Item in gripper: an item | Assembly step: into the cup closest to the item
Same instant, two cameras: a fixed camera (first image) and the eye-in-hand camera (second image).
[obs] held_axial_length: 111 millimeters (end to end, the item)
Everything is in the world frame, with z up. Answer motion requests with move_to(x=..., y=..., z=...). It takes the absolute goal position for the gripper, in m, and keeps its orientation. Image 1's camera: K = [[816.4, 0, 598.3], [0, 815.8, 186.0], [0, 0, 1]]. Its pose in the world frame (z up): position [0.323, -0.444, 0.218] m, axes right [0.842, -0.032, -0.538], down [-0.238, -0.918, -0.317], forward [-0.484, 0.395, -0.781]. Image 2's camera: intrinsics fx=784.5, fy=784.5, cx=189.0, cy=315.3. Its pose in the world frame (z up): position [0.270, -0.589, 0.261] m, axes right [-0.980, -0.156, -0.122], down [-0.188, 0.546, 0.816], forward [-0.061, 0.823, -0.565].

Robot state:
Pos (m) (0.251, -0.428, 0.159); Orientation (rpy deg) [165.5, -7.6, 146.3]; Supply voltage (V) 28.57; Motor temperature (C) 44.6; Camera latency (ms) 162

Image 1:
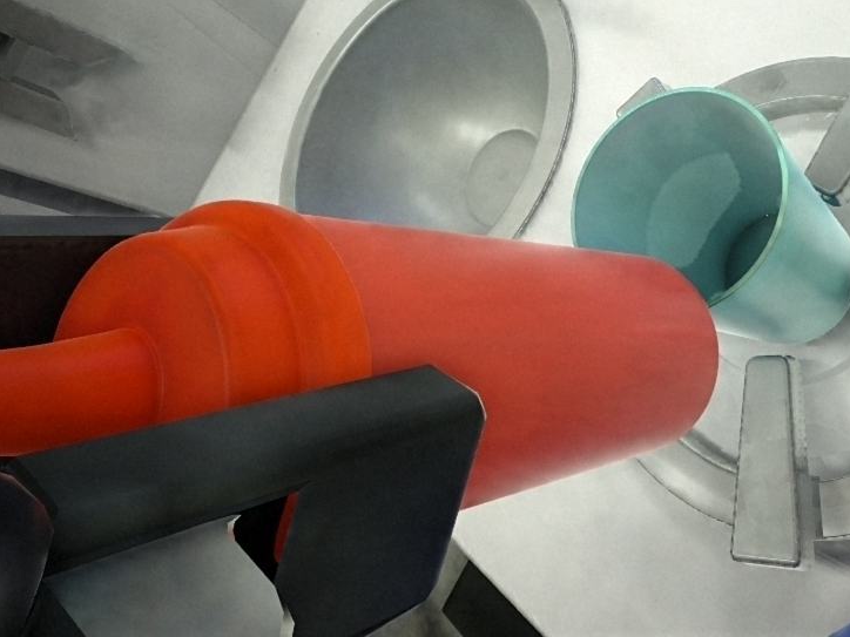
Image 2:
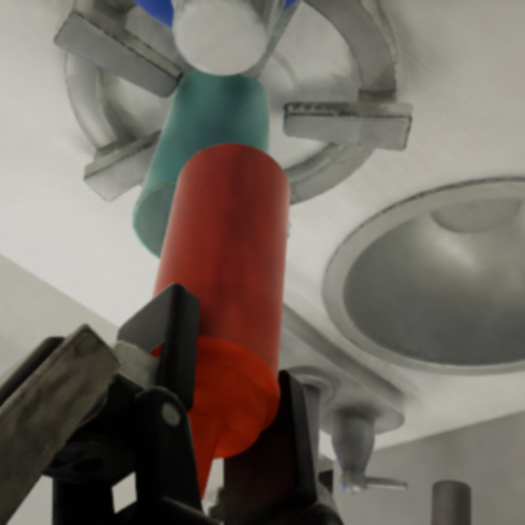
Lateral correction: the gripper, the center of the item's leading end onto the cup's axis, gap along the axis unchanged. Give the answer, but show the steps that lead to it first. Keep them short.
Now at (0.251, -0.428, 0.159)
Move by (0.006, 0.032, 0.000)
x: 0.251 + 0.006 = 0.257
y: -0.428 + 0.032 = -0.396
z: 0.159 + 0.000 = 0.159
Answer: move_to(x=0.257, y=-0.396, z=0.159)
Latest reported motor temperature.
44.6 C
